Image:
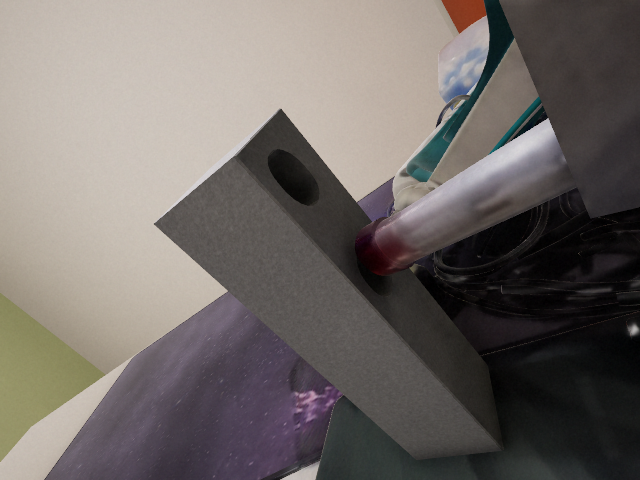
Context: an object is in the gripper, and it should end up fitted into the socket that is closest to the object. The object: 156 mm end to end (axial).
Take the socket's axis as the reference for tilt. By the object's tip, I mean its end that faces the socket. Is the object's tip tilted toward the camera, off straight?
No.

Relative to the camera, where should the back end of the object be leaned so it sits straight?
Away from the camera

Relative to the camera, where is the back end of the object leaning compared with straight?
Toward the camera

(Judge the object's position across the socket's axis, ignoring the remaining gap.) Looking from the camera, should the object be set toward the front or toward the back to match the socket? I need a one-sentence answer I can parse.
It should be set toward the back.

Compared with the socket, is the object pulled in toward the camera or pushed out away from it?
Pulled in

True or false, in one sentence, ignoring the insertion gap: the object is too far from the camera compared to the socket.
False, it is not too far from the camera.

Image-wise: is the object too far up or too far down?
Too far up
